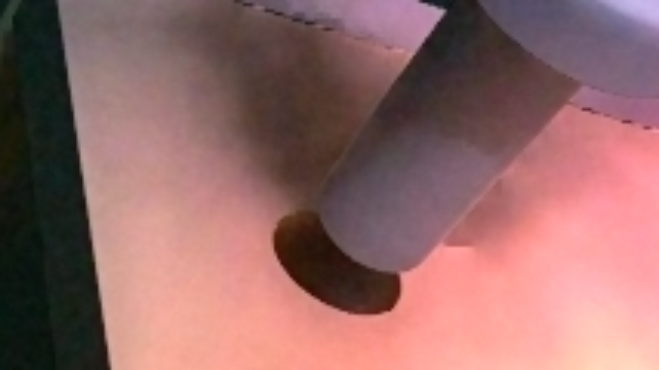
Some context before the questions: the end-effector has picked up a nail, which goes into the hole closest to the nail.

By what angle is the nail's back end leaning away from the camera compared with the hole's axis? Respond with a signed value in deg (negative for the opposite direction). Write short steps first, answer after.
Leading end at (373, 221)
30 mm back along its center line: (506, 56)
If it were straight, that would be at (502, 21)
The difference has a component of 22.9 px toward the camera
At about 4.73 px/mm, that's 22.9 / 4.73 = 4.8 mm
Its back end leans asin(4.8 / 30) = 9° that way, so its leading end points away from the camera
So: -9
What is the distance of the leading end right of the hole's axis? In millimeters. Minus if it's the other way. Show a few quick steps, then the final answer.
Leading end at (373, 221), hole at (337, 262)
Gap along the axis ≈ 7.2 mm
Pushed straight in, it lands at (344, 266)
Its miss has a component of 7.3 px right
Scale that way ≈ 9.05 px/mm
Offset = 7.3 / 9.05 = 0.8 mm
So: 0.8
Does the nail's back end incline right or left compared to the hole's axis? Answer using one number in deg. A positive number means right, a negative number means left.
4
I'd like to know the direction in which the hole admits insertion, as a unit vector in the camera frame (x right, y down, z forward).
[-0.53, 0.65, 0.55]
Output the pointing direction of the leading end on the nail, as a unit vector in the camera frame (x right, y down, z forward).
[-0.55, 0.51, 0.66]
